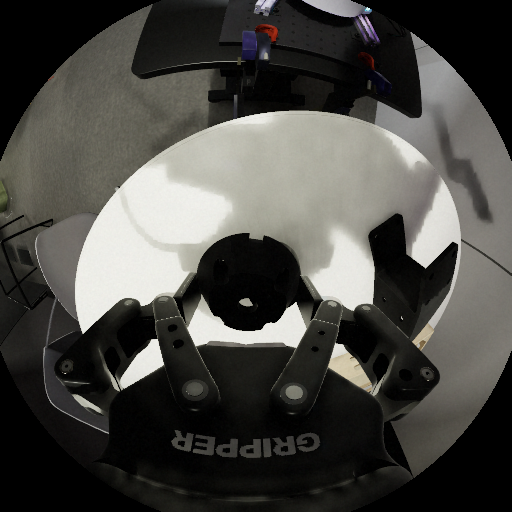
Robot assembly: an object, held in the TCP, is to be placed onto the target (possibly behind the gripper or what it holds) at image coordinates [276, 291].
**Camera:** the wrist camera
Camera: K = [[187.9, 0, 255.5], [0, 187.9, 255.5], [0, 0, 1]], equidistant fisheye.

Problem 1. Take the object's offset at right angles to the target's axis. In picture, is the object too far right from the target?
No
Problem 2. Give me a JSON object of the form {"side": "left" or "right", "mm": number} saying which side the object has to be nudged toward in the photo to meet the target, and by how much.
{"side": "right", "mm": 20}
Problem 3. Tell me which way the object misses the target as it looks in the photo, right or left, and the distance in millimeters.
Left, 20 millimeters
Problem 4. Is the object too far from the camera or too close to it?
Too close to the camera, by 26 mm.
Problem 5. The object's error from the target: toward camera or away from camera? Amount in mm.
Toward camera, 26 mm.
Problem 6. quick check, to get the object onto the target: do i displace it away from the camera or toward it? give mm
away from the camera, 26 mm
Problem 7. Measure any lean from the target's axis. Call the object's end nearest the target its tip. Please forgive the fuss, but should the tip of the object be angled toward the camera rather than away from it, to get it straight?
Yes
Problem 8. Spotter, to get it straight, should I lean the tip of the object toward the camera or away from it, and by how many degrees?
Toward the camera, 2°
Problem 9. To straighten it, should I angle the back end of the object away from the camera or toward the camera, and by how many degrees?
Away from the camera, 2 degrees
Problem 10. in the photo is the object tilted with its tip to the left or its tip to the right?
right
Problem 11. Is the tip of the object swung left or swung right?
It's swung right.
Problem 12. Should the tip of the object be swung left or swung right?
It should be swung left.
